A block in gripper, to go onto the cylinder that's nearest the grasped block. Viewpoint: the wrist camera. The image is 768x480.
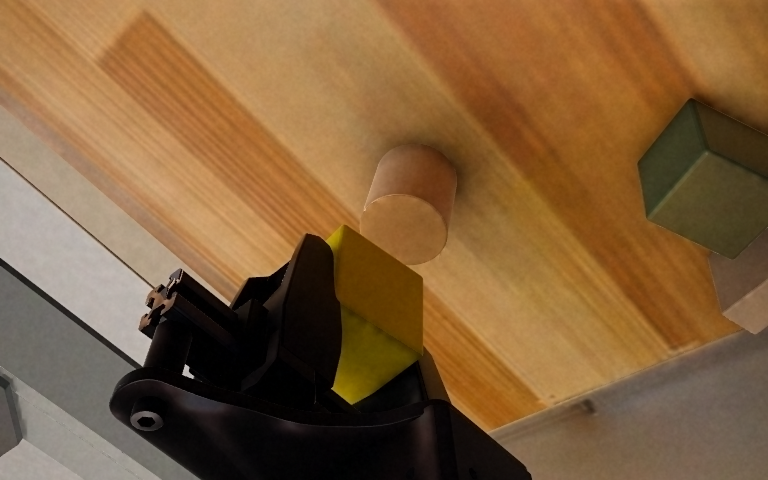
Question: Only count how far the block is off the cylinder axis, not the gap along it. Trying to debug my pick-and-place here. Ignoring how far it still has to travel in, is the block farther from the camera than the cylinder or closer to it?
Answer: Closer
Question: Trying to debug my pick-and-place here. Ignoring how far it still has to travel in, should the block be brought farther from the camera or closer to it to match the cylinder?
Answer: Farther
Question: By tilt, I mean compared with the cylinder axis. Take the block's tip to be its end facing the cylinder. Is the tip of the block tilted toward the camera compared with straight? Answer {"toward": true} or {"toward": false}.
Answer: {"toward": false}
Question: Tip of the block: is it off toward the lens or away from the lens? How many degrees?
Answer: Away from the lens, 2°
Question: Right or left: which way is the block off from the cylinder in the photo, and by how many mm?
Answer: Left, 10.7 mm
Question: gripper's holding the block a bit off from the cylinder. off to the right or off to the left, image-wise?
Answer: to the left
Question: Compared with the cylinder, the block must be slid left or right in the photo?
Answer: Right
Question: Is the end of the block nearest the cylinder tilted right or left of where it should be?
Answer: left
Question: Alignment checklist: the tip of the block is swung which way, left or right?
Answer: left
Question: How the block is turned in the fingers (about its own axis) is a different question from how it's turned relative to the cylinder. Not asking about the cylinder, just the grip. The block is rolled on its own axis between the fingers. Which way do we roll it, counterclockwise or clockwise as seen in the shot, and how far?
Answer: Clockwise, 10°
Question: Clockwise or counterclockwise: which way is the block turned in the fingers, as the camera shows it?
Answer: counterclockwise
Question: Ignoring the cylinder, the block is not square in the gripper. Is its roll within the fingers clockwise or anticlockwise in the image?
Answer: Anticlockwise
